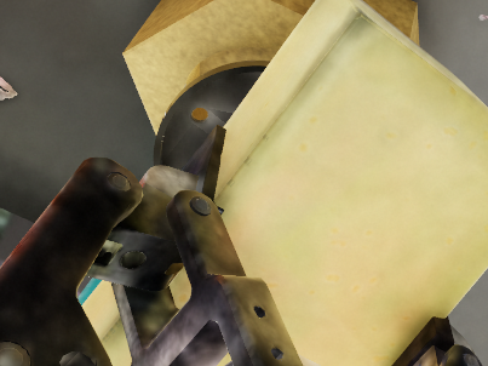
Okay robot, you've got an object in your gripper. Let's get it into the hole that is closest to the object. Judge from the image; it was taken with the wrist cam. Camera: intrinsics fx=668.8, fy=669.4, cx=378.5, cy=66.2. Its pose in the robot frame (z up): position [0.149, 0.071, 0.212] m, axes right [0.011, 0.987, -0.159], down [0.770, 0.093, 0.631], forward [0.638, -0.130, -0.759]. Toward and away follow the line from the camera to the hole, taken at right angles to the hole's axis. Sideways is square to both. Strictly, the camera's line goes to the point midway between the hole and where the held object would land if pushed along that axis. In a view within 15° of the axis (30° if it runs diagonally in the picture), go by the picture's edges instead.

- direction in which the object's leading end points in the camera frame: [-0.17, -0.31, 0.93]
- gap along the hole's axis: 19 mm
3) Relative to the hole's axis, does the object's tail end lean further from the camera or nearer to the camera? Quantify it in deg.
nearer, 27°
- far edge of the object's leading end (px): (231, 233)
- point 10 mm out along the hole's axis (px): (265, 139)
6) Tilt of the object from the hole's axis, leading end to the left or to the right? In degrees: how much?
left, 9°
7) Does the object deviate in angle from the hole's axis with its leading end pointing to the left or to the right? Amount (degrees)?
left, 9°
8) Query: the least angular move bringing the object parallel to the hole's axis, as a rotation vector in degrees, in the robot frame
[19, 21, 0]
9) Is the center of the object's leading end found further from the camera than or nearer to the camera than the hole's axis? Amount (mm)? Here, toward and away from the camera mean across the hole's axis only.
nearer, 3 mm
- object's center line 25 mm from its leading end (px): (256, 184)
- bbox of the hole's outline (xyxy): [182, 47, 364, 183]
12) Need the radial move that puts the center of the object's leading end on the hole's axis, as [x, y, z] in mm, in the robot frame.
[3.1, 0.2, 0.0]
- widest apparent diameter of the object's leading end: 196 px
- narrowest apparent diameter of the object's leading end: 175 px
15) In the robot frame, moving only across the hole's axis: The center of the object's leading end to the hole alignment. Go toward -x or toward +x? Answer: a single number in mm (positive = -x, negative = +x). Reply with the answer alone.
-3
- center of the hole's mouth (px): (273, 121)
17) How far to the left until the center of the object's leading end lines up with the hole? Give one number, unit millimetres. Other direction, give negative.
-1
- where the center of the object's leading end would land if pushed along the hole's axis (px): (271, 115)
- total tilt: 28°
